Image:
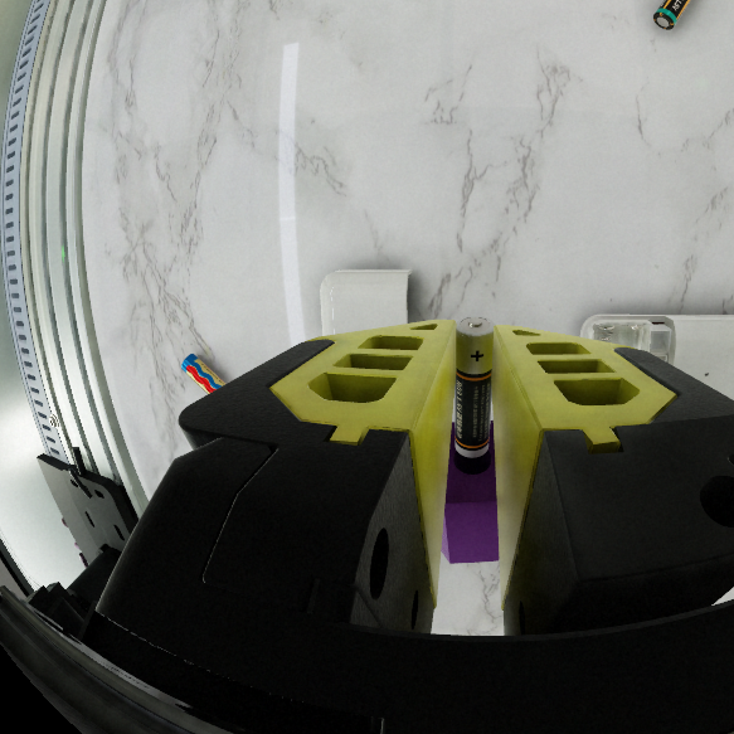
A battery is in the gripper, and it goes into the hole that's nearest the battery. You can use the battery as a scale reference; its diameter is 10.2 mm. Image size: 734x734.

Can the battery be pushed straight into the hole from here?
No. Swing the battery's back end 5 degrees toward the camera, pivoting on its leading end. Shift the battery 4.0 mm toward the camera. Then guide it straight in.
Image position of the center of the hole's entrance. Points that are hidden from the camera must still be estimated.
x=472, y=458
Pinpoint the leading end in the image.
x=471, y=446
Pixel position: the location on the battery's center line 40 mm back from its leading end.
x=474, y=336
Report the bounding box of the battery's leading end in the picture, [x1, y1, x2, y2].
[455, 435, 488, 459]
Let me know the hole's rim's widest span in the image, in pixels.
38 px
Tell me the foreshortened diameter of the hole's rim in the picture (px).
30 px
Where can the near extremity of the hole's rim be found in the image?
x=472, y=474
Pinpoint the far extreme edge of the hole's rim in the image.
x=472, y=444
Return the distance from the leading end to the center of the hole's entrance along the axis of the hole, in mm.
0.8 mm
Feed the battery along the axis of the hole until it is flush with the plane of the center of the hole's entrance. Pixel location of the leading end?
x=471, y=448
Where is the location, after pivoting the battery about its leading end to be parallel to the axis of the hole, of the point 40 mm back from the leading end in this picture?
x=473, y=345
